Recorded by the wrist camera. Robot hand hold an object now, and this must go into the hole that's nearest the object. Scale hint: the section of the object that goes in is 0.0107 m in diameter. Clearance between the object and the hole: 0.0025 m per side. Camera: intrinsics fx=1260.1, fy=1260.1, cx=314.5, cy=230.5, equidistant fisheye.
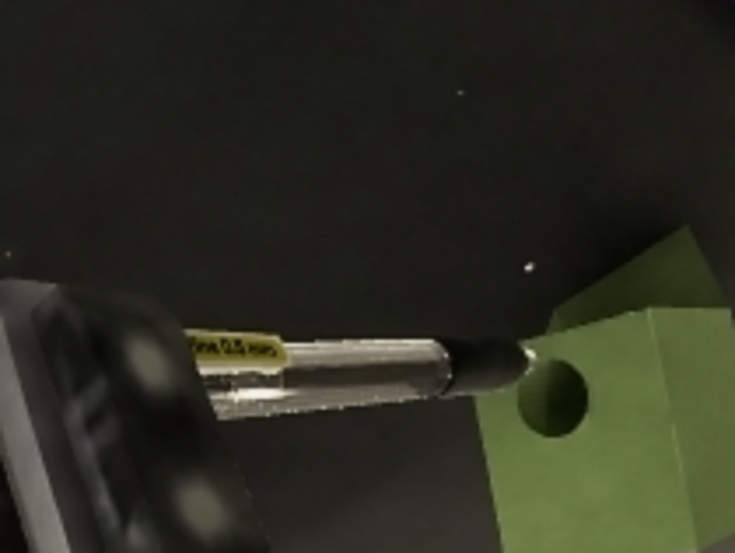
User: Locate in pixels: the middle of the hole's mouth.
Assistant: (552, 398)

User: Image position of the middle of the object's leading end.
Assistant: (529, 360)

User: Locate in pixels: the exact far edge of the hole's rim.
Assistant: (516, 401)

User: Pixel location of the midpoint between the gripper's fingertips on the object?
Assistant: (5, 337)

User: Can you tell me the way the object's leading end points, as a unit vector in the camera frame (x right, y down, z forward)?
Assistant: [0.58, 0.06, 0.82]

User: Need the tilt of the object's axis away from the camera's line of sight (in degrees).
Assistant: 26°

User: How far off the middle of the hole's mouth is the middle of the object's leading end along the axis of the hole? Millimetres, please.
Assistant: 5.2 mm
